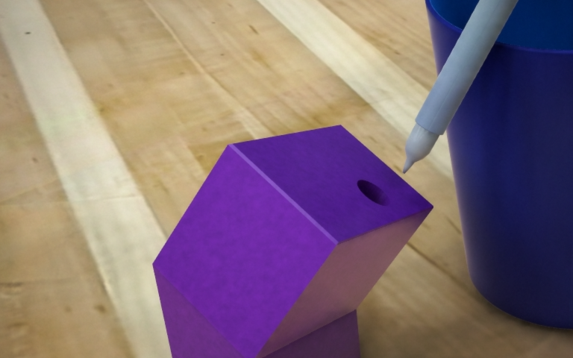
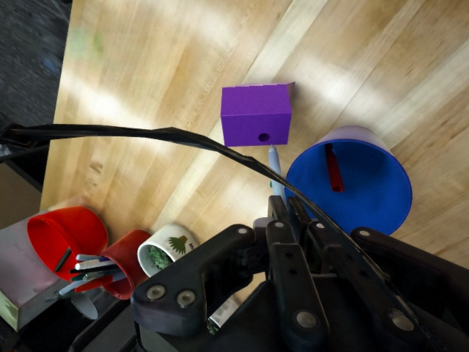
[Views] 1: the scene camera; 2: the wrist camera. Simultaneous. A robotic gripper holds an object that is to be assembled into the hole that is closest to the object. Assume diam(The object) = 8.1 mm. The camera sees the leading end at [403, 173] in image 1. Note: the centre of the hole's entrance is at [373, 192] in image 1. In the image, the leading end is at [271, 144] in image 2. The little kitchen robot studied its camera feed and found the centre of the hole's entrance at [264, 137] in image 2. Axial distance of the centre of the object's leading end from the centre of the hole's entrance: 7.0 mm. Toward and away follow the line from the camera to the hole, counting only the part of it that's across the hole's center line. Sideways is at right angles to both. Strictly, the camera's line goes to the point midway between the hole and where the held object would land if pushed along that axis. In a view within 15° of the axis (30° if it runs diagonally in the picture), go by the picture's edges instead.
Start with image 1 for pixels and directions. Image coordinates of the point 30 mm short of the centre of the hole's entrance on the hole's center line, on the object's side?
[440, 100]

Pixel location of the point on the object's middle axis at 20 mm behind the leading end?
[440, 106]

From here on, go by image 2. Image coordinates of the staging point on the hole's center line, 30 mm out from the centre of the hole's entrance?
[266, 163]

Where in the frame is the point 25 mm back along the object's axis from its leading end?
[274, 163]

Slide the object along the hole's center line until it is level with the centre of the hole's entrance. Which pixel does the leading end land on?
[271, 138]

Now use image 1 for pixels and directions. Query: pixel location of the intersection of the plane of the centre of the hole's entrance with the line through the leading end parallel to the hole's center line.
[388, 193]

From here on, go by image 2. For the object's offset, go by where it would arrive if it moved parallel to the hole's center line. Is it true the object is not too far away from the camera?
No

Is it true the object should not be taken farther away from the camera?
Yes

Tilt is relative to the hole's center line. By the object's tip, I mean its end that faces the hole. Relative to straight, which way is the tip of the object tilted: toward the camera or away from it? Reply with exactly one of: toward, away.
away

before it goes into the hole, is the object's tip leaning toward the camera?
no
